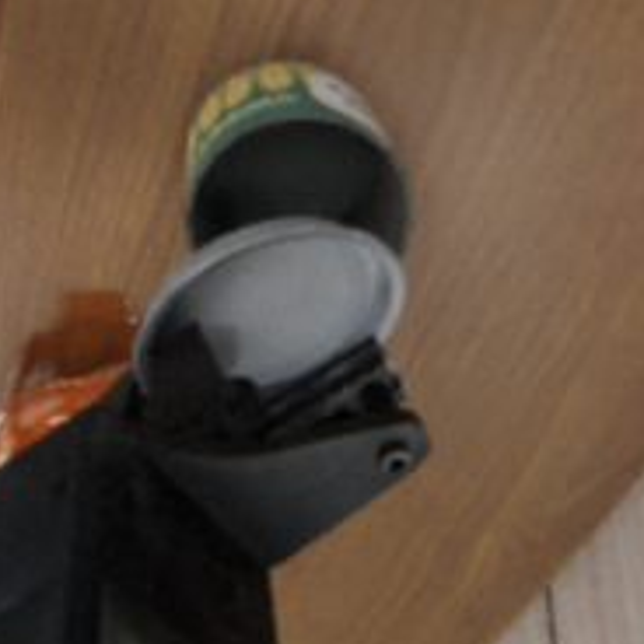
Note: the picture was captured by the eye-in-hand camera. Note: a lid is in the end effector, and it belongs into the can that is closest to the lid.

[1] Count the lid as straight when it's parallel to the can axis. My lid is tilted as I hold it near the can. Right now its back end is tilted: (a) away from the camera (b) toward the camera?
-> a
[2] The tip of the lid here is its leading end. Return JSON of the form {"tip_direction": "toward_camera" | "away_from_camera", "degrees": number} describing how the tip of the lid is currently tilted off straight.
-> {"tip_direction": "toward_camera", "degrees": 19}
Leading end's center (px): (263, 310)
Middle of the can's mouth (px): (300, 221)
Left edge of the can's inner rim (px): (192, 241)
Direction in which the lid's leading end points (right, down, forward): [-0.28, -0.78, 0.55]
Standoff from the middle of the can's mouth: 40.8 mm
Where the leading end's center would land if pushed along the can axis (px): (253, 232)
